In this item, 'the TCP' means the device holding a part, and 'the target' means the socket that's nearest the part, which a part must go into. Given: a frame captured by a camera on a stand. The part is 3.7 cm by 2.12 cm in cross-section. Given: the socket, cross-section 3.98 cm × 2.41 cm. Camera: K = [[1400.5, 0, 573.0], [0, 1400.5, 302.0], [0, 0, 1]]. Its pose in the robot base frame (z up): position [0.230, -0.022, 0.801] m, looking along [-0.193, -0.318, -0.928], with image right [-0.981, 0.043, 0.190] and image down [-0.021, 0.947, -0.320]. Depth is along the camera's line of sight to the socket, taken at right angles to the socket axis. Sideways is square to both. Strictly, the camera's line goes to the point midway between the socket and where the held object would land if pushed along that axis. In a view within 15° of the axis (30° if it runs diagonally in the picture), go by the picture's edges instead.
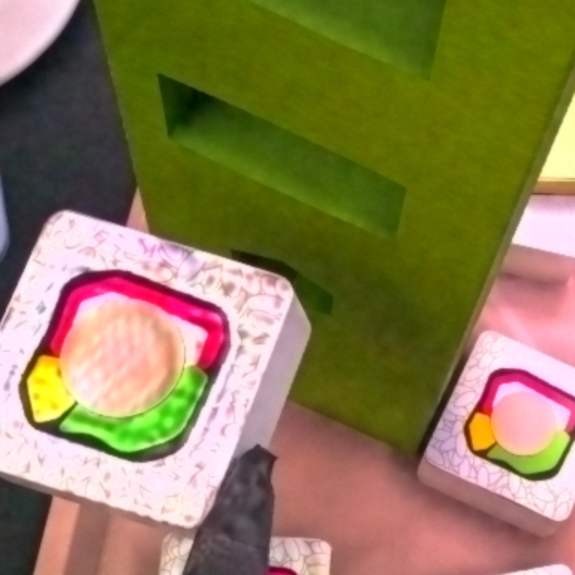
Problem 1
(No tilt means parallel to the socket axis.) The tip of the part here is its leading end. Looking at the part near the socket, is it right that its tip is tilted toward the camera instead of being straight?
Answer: Yes
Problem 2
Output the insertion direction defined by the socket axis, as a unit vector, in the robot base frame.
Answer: [-0.42, -0.91, 0.00]
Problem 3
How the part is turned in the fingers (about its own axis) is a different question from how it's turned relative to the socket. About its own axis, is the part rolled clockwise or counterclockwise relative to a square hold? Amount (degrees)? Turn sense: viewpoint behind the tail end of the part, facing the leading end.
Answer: Counterclockwise, 1 degree
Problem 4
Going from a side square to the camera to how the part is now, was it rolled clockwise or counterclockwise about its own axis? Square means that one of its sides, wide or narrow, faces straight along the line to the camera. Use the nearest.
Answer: Counterclockwise
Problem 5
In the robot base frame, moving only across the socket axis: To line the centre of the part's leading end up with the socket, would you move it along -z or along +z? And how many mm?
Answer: +z, 0.3 mm
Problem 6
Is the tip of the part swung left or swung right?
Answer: It's swung left.
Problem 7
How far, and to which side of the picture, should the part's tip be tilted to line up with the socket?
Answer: 7° to the right
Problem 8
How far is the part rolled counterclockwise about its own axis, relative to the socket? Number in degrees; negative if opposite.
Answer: +7
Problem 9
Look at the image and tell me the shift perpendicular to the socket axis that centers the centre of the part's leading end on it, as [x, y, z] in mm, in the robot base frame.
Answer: [-4.3, 2.0, 0.3]
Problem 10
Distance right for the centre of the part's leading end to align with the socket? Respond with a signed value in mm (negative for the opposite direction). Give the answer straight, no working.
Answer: +4.5
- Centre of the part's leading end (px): (190, 263)
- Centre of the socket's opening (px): (282, 161)
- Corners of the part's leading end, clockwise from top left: (55, 204), (295, 279), (314, 317), (95, 249)
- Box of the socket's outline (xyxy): [156, 69, 407, 244]
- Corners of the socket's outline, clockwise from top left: (156, 69), (407, 185), (394, 244), (168, 140)
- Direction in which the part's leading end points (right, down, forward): [0.29, -0.91, 0.28]
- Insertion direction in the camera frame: [0.37, -0.85, 0.37]
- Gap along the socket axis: 20.7 mm
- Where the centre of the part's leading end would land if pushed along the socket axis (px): (254, 150)
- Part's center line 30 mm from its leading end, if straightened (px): (89, 442)
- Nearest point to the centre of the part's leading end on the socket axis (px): (219, 275)
